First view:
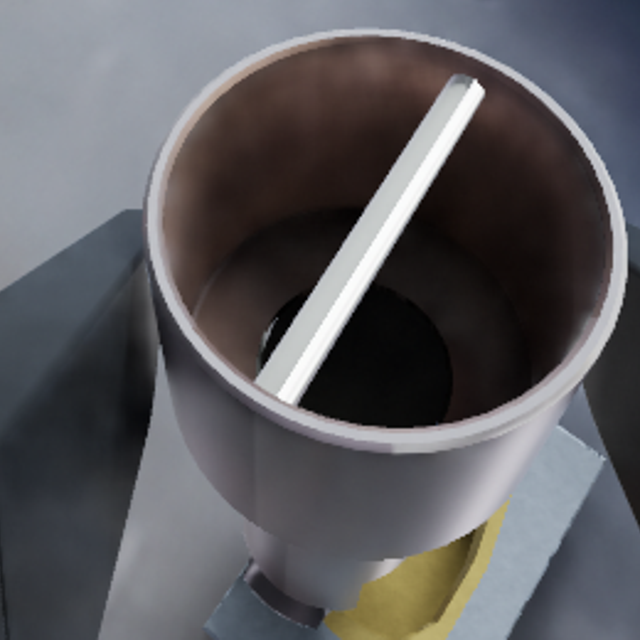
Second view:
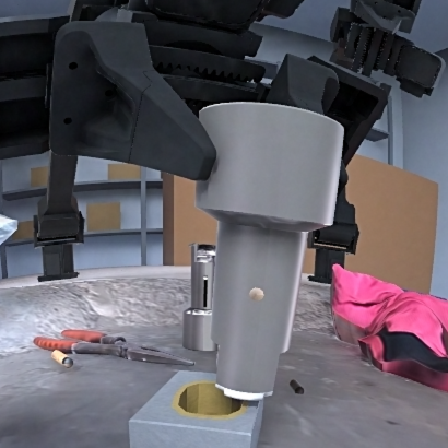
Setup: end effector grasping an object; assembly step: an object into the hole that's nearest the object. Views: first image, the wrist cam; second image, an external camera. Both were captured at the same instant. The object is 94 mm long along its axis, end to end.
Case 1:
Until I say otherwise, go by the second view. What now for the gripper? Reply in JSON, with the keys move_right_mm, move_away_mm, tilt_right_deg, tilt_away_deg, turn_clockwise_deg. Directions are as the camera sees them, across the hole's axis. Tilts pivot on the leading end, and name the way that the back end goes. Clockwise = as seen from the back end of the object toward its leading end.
{"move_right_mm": -11.7, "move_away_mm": -6.1, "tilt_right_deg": -3, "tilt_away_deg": 10, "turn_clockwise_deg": 0}
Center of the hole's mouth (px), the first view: (409, 520)
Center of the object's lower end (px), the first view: (329, 513)
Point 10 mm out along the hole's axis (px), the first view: (415, 514)
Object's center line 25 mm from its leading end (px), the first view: (338, 462)
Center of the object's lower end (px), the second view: (244, 380)
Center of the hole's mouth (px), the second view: (211, 397)
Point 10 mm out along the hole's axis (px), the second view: (212, 371)
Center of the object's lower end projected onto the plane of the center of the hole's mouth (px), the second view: (243, 394)
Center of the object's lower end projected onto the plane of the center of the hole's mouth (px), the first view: (329, 517)

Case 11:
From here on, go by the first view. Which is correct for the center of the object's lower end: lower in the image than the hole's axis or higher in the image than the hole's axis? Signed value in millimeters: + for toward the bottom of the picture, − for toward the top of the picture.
-0.5
